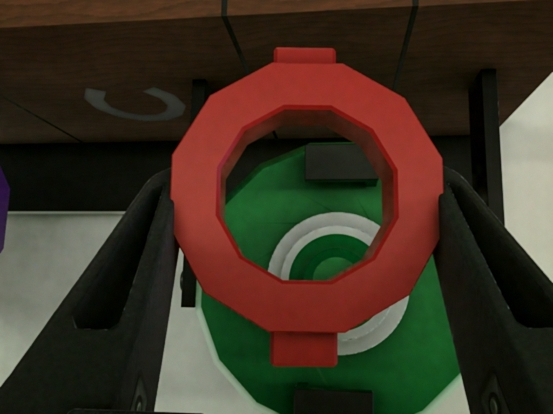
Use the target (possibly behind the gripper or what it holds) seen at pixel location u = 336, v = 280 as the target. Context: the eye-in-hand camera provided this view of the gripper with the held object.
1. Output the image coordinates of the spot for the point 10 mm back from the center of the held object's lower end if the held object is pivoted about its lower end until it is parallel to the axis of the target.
(300, 194)
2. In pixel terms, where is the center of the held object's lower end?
(303, 201)
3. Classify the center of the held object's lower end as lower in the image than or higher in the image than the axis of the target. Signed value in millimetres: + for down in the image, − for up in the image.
-19.4
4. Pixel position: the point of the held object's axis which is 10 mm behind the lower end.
(306, 195)
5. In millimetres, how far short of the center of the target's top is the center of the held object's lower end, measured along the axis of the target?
Can't tell exactly from nearly end-on: roughly 21 to 37 mm. A look from the side would settle it.
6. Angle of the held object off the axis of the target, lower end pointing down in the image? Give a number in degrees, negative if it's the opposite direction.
-1.4
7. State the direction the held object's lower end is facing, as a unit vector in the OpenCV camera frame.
[-0.01, 0.14, 0.99]
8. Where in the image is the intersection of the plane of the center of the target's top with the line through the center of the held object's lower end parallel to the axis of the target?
(309, 216)
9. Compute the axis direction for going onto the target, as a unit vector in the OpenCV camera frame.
[0.13, 0.17, 0.98]
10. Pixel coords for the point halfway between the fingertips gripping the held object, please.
(303, 183)
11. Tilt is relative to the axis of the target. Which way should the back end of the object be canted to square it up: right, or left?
It should be canted left.
